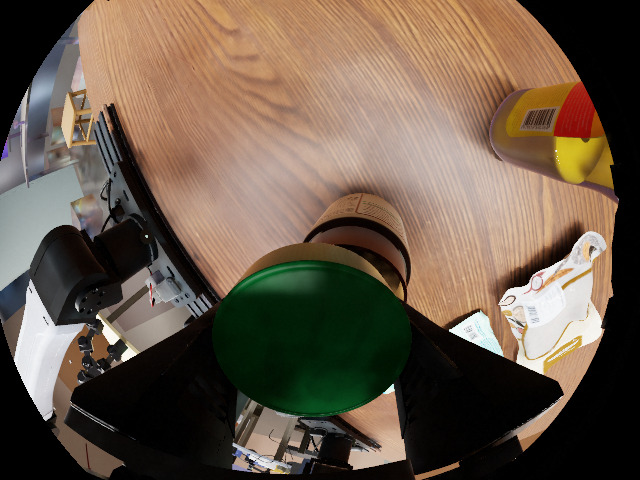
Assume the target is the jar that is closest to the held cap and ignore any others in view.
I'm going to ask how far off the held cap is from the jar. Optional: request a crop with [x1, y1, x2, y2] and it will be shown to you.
[180, 150, 510, 480]
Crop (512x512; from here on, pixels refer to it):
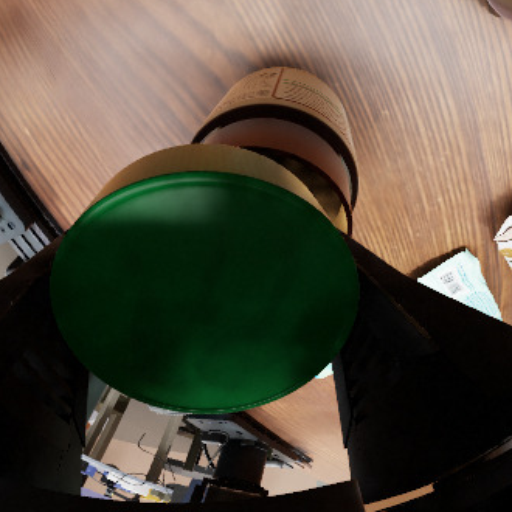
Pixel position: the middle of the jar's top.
(257, 230)
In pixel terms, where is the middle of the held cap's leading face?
(205, 269)
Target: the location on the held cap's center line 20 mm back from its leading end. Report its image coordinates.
(204, 317)
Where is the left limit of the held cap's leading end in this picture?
(81, 236)
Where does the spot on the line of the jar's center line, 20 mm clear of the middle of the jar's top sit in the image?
(245, 276)
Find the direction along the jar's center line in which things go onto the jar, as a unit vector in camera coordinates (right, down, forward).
[0.26, -0.42, 0.87]
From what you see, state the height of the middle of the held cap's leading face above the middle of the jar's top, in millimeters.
23.2 mm
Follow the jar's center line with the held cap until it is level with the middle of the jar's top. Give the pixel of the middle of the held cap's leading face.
(226, 217)
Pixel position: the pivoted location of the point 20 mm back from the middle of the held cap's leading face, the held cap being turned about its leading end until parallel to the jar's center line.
(180, 329)
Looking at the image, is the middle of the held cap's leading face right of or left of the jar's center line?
Left
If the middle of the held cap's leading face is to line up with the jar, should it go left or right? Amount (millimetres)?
Right, 10.7 mm
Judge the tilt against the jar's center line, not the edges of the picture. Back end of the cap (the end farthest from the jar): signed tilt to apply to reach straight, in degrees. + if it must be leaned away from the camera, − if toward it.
19°
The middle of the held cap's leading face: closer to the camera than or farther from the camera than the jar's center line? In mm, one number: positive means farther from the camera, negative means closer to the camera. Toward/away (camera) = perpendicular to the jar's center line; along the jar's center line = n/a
-1.3
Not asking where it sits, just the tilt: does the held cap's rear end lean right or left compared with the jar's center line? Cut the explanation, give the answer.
Right
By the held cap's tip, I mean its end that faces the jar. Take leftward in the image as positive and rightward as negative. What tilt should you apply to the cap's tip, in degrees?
-12°
